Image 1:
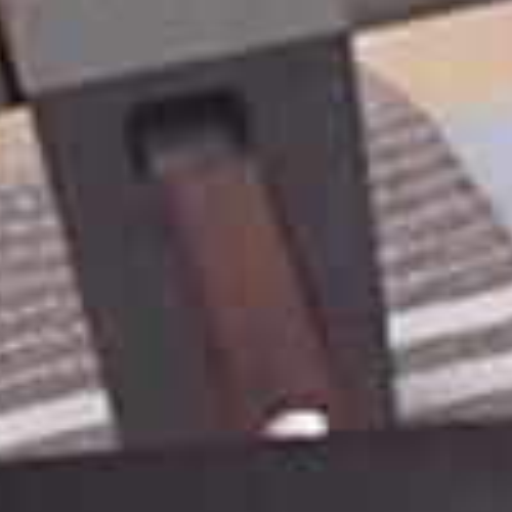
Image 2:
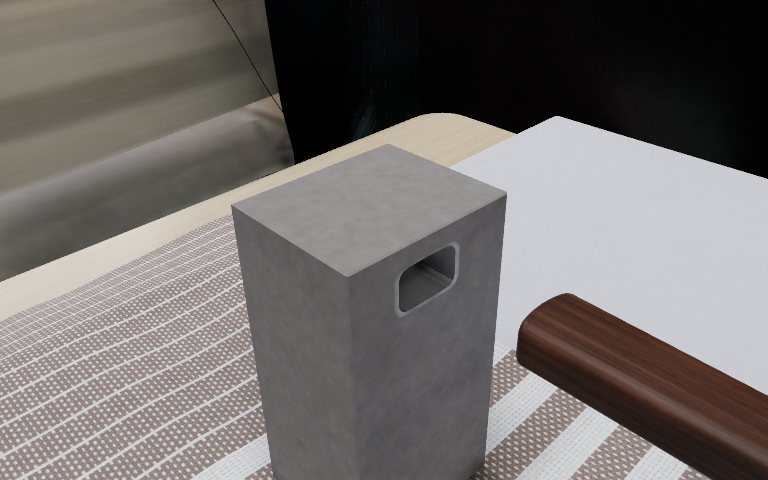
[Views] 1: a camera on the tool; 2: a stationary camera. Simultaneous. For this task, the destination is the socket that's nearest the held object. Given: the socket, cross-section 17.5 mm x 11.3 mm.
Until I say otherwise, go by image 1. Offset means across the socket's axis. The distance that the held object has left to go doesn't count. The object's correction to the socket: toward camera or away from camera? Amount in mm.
Away from camera, 4.1 mm.

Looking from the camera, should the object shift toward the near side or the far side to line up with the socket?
Far side
